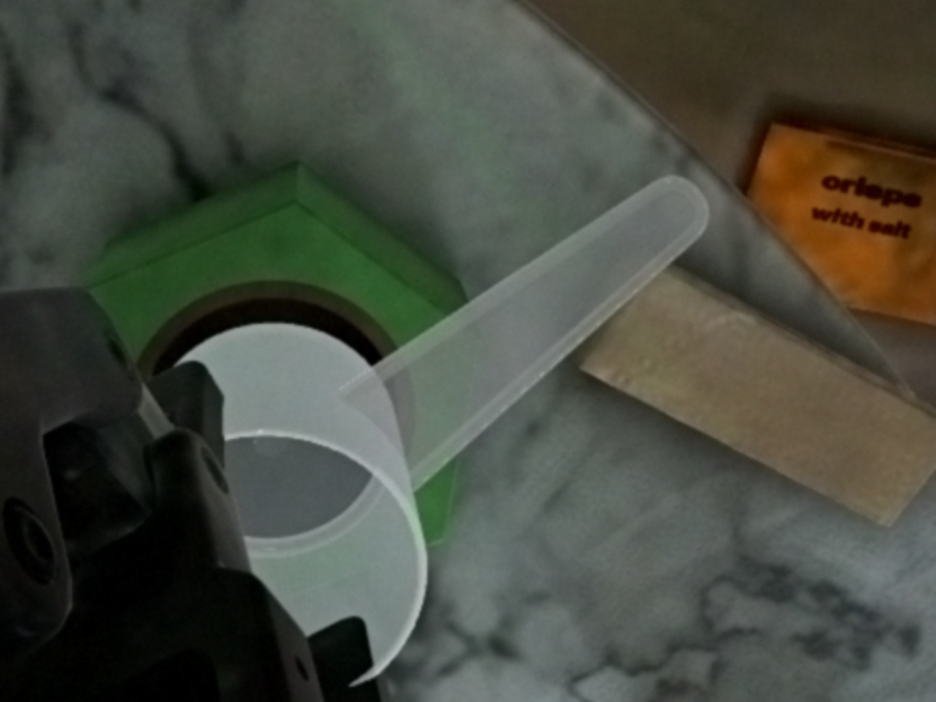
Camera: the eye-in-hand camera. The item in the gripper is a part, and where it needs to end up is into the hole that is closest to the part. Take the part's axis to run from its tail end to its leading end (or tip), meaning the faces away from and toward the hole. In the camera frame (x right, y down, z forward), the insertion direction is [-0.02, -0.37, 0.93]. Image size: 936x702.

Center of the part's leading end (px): (270, 439)
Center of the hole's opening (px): (269, 421)
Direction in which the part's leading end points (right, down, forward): [-0.03, -0.37, 0.93]
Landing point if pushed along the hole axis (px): (271, 431)
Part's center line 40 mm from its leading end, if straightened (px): (261, 553)

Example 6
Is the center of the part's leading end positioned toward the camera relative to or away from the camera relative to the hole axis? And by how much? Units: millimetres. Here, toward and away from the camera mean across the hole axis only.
Away, 1.9 mm
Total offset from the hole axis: 1.9 mm
